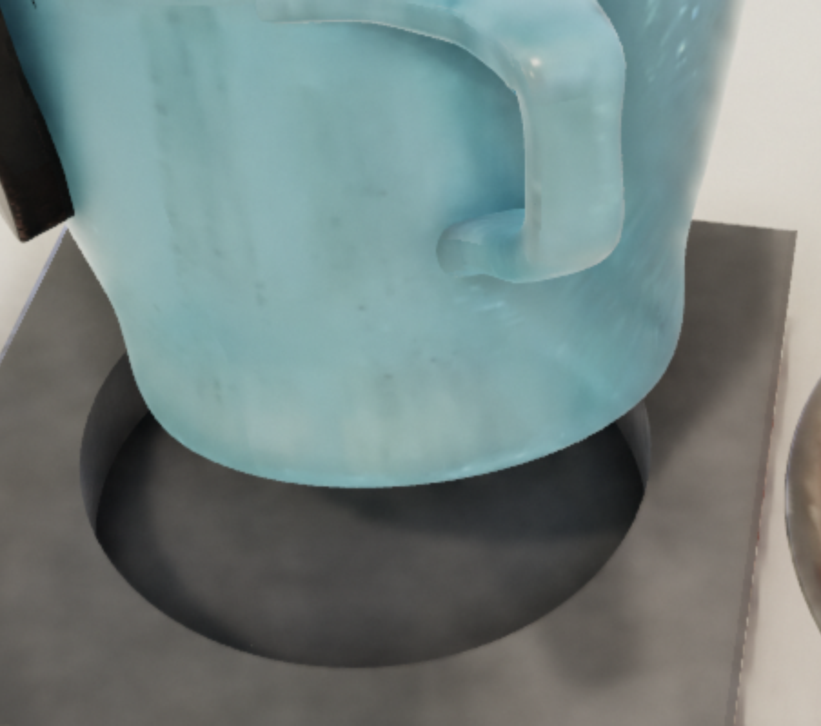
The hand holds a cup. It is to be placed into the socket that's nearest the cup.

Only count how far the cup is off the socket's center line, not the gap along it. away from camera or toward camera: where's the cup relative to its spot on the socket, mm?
away from camera, 4 mm

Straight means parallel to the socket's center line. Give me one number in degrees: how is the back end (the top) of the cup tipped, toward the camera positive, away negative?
-17°

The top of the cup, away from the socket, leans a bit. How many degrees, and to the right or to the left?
3° to the left

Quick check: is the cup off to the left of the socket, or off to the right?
It's off to the right.

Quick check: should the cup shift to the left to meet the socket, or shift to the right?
It should shift to the left.
